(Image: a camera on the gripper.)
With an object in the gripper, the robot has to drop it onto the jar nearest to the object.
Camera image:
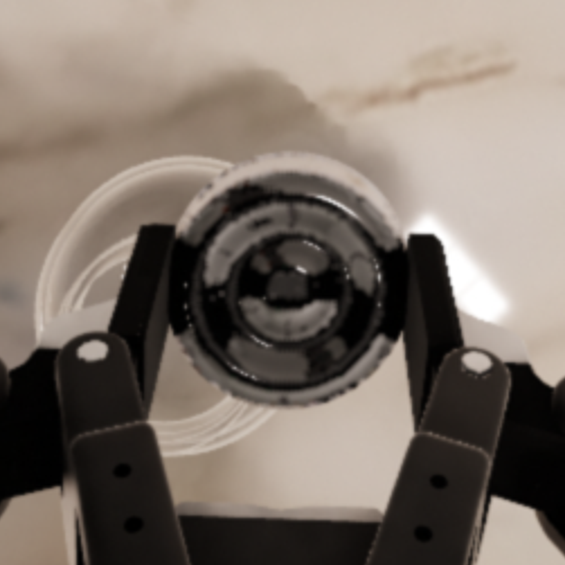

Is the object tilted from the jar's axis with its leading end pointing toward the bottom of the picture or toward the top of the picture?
Up

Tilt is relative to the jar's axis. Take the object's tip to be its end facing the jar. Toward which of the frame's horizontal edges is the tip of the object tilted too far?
Toward the top edge

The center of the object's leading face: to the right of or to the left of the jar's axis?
Right

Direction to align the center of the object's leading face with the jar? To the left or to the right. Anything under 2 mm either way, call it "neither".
Left

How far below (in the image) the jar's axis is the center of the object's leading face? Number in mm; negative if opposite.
-19
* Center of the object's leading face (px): (289, 268)
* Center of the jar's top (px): (158, 349)
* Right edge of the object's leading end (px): (407, 266)
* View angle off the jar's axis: 17 degrees
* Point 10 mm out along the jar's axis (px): (151, 363)
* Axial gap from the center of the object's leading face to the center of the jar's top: 8 mm
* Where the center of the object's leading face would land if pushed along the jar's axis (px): (289, 261)
